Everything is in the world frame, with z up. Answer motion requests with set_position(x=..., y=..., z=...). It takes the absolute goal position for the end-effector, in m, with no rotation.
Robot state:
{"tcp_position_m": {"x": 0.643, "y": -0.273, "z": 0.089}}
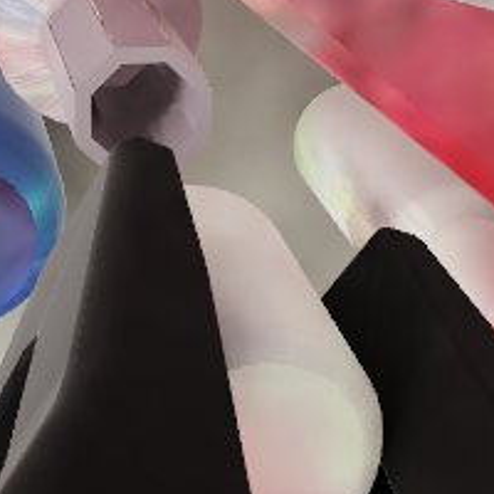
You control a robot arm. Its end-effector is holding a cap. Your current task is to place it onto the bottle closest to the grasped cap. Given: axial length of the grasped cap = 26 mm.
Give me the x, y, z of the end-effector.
{"x": 0.643, "y": -0.273, "z": 0.089}
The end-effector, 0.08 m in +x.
set_position(x=0.723, y=-0.273, z=0.089)
